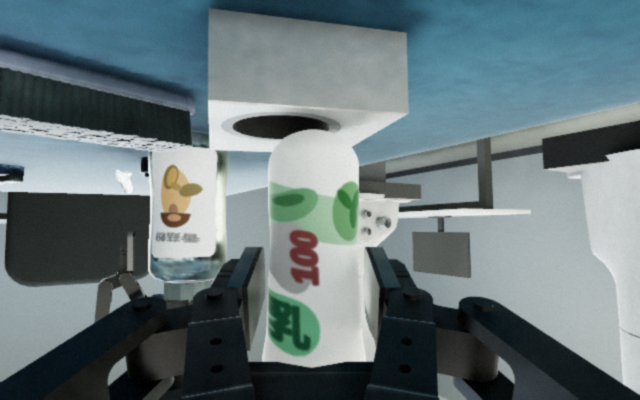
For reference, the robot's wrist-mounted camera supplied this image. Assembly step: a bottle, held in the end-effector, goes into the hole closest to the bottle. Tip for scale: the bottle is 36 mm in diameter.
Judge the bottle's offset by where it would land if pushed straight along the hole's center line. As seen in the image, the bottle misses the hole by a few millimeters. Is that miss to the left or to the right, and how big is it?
To the right, 13.1 mm
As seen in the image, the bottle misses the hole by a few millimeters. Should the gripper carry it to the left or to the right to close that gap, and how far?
To the left, 13.1 mm
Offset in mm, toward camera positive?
4.2 mm
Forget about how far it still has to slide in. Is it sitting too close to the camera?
Yes
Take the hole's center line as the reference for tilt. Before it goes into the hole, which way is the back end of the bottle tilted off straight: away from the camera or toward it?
The back end is tilted 13° toward the camera.
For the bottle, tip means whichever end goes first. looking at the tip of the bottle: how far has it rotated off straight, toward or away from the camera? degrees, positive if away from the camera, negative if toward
+13°
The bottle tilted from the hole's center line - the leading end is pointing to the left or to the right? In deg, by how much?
Right, 1 degree
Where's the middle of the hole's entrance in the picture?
(281, 128)
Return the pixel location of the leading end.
(313, 139)
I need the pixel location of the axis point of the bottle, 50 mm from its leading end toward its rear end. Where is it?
(313, 260)
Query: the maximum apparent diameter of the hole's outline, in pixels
98 px
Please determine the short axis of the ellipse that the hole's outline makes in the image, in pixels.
24 px
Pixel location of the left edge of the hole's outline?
(232, 128)
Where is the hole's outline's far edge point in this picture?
(283, 139)
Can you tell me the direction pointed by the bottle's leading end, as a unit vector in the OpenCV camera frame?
[-0.01, -0.96, 0.29]
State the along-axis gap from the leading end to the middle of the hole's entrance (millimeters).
5.4 mm
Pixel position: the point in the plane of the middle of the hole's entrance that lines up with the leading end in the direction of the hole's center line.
(313, 126)
